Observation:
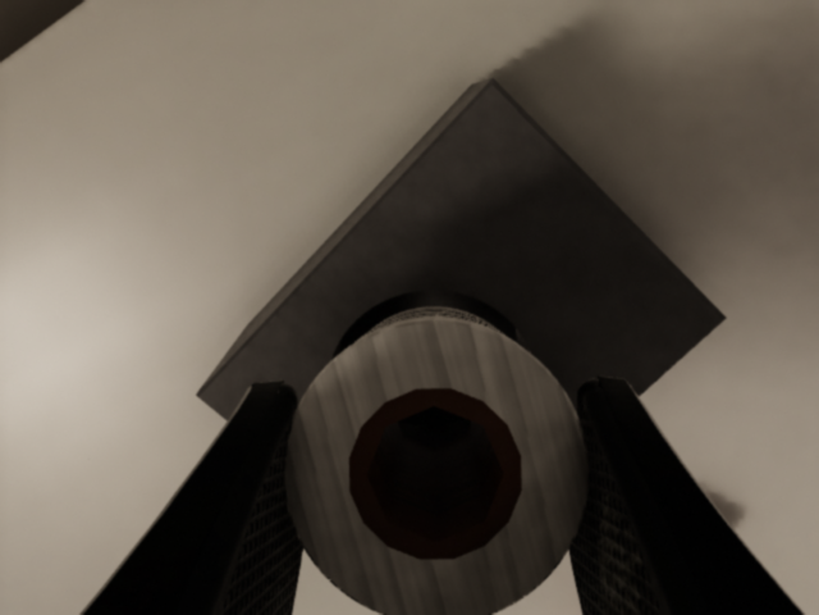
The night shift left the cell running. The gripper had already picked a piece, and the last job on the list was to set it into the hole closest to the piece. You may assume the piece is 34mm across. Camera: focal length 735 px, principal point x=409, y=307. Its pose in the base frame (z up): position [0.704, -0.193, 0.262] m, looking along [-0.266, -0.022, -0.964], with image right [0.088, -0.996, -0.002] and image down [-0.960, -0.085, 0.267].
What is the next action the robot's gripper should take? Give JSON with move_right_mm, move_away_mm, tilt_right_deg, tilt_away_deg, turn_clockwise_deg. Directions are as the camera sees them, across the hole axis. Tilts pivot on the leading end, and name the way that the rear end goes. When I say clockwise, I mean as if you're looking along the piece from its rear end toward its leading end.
{"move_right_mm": -0.3, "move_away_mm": 0.5, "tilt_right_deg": 1, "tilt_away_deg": 14, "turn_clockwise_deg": 0}

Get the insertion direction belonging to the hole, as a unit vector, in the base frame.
[0.00, 0.00, -1.00]

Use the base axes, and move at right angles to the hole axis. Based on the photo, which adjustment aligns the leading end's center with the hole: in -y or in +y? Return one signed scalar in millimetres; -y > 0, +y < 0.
-0.2

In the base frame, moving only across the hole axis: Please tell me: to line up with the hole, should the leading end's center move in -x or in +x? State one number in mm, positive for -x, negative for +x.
0.5

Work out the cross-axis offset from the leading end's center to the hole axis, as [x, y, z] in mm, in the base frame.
[-0.5, 0.2, 0.0]

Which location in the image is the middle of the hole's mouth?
x=431, y=392

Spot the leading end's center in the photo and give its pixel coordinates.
x=434, y=404

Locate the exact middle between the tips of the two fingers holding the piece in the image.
x=433, y=424

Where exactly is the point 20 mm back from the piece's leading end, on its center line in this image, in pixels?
x=434, y=427

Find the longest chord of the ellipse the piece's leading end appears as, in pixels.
197

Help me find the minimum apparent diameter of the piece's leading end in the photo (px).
194

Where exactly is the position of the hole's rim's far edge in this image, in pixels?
x=439, y=487

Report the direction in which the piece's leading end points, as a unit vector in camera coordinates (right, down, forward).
[0.03, -0.03, 1.00]

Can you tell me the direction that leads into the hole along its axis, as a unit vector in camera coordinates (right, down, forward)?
[0.00, -0.27, 0.96]

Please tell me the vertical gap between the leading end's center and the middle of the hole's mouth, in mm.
6.7

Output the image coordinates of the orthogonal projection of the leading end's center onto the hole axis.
x=432, y=407

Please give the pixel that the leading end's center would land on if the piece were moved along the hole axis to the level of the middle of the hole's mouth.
x=433, y=390
